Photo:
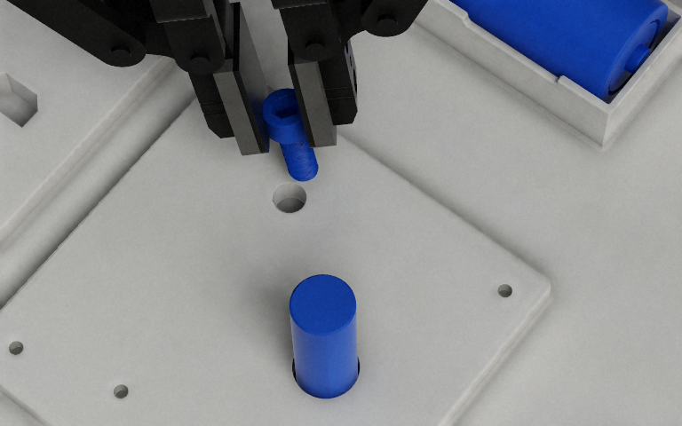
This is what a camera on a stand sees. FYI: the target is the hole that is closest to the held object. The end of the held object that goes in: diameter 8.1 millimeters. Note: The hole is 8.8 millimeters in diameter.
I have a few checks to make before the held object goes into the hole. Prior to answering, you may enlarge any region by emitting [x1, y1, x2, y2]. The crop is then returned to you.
[220, 110, 390, 280]
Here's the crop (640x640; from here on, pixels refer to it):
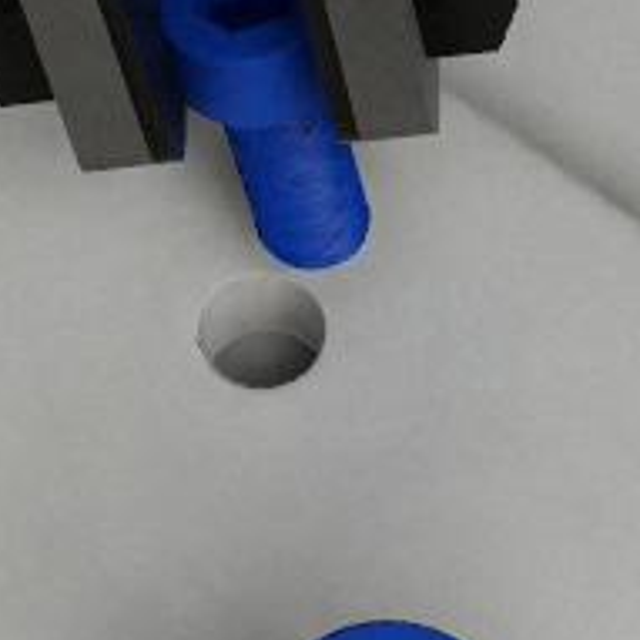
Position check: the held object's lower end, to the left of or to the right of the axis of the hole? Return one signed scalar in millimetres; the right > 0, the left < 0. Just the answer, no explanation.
4.3
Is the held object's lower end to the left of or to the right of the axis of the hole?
right
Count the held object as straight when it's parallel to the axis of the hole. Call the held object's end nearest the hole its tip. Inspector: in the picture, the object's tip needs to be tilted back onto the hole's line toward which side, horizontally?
Left
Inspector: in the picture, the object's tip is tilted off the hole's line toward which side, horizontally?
Right
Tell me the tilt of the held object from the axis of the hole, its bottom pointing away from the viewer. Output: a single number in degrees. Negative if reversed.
-9.4
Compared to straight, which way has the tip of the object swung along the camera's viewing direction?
Toward the camera
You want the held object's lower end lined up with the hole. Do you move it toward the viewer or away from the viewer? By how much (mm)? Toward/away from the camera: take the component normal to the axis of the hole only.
toward, 6.7 mm
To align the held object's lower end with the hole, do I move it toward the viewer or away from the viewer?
toward
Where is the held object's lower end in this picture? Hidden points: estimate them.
[314, 225]
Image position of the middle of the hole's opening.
[261, 329]
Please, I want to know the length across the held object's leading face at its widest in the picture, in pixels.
114 px
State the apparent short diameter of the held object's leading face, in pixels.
91 px
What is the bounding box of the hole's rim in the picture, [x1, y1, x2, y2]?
[198, 273, 323, 386]
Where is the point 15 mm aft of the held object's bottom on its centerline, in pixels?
[276, 100]
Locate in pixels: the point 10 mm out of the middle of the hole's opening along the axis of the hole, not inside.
[256, 266]
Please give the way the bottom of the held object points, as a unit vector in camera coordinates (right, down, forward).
[0.16, 0.56, 0.81]
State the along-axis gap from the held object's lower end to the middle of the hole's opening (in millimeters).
2.5 mm
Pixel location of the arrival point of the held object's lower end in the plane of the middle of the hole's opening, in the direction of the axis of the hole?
[315, 241]
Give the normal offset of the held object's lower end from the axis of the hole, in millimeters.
8.0 mm
